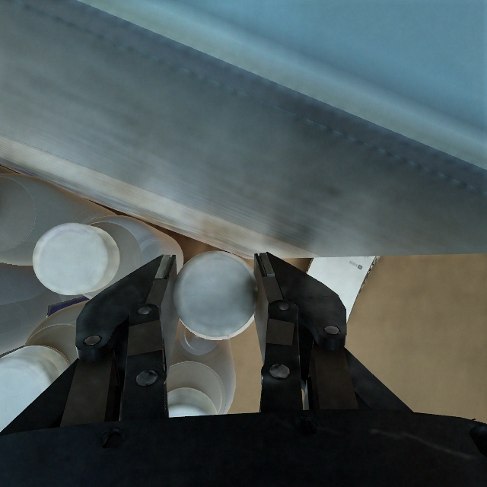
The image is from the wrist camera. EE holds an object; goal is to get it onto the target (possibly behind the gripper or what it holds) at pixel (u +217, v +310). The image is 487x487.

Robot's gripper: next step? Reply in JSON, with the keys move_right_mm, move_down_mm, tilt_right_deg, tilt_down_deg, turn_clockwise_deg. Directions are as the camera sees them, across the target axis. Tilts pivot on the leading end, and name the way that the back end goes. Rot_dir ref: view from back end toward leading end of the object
{"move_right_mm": 0.7, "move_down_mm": 7.2, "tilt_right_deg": 0, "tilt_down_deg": 13, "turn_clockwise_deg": 0}
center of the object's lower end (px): [216, 296]
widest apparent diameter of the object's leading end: 79 px
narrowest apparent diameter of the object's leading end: 77 px
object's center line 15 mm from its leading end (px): [215, 292]
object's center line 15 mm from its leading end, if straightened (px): [216, 301]
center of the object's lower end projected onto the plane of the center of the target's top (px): [216, 294]
